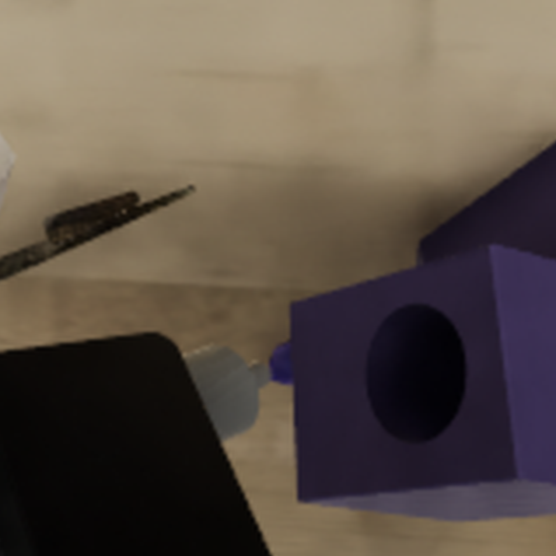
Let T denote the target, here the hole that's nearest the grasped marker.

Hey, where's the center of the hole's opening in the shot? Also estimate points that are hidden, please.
(413, 372)
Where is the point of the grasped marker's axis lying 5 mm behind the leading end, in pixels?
(236, 384)
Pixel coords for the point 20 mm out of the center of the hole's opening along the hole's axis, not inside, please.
(281, 345)
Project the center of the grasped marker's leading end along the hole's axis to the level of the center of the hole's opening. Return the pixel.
(394, 394)
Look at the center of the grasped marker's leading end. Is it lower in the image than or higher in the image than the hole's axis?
Lower
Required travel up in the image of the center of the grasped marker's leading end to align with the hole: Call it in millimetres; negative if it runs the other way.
3
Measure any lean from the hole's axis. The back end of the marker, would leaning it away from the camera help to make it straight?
Yes
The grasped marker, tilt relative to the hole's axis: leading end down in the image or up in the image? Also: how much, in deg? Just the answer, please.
22.5° up
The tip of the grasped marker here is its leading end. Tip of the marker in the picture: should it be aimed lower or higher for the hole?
lower
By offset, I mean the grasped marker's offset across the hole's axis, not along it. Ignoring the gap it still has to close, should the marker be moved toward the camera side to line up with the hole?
Yes
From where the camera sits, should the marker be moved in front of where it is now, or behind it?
in front
